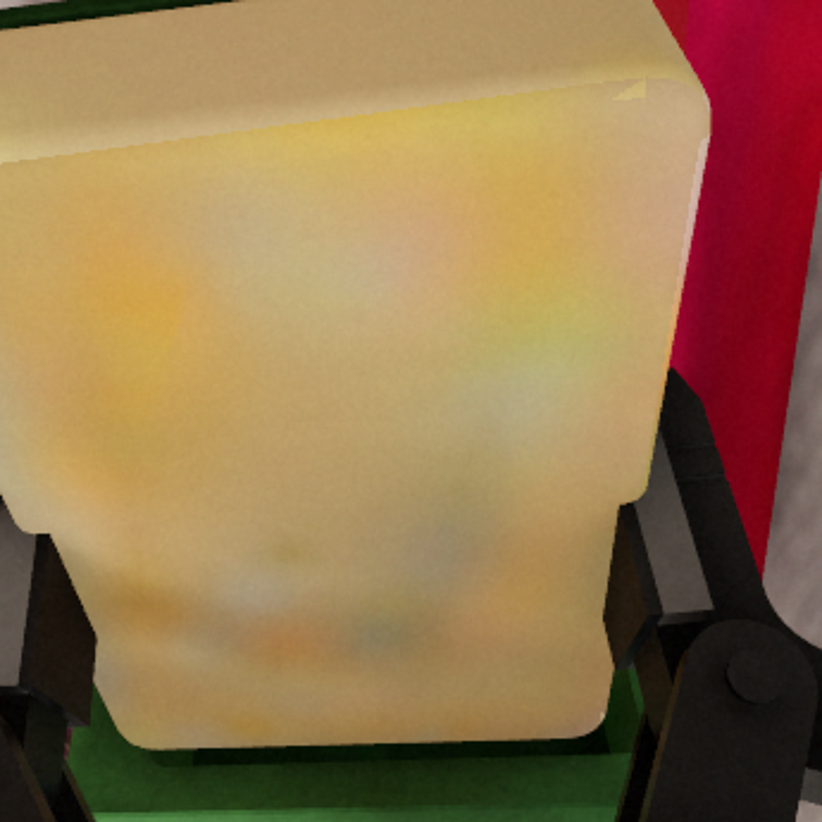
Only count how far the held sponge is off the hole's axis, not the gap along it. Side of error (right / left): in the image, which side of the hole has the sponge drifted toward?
Left

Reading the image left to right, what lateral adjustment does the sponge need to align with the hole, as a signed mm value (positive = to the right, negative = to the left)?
+4.6 mm
